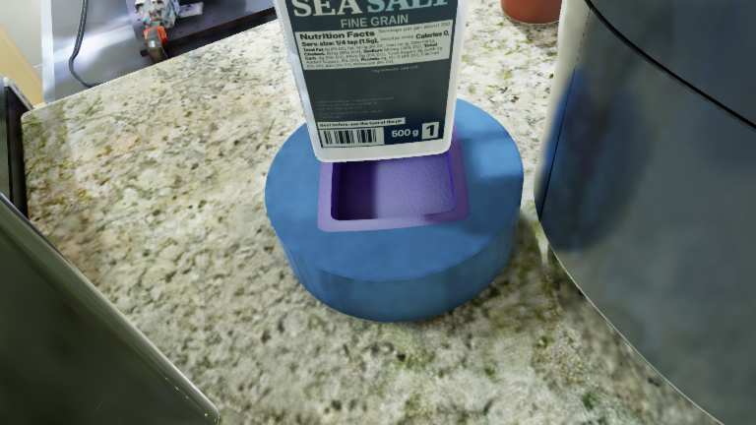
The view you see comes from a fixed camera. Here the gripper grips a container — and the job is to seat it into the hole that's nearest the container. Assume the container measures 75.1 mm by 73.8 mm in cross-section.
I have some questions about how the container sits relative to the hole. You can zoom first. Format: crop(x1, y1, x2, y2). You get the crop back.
crop(180, 0, 540, 360)
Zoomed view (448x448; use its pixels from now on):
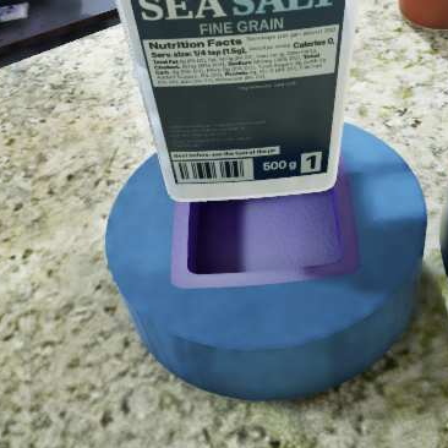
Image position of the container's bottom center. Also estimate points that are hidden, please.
[247, 133]
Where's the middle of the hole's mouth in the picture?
[262, 212]
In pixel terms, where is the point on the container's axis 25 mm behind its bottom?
[245, 96]
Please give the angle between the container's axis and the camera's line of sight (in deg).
38
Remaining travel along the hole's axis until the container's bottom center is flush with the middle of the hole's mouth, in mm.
47 mm
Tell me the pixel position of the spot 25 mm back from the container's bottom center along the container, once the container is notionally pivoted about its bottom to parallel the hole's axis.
[240, 88]
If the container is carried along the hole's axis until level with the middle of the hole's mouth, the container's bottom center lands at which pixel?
[258, 205]
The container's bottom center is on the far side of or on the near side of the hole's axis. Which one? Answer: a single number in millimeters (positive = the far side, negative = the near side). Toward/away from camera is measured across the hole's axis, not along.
5
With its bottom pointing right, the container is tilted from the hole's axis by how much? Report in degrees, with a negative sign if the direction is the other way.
-3
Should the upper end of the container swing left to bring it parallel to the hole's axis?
yes
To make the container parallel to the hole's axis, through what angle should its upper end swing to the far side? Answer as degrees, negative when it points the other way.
13
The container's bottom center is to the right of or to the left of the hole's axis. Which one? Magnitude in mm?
1 mm left
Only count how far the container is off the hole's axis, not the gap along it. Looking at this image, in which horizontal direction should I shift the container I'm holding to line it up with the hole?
To the right.
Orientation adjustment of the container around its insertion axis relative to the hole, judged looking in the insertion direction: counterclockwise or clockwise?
clockwise
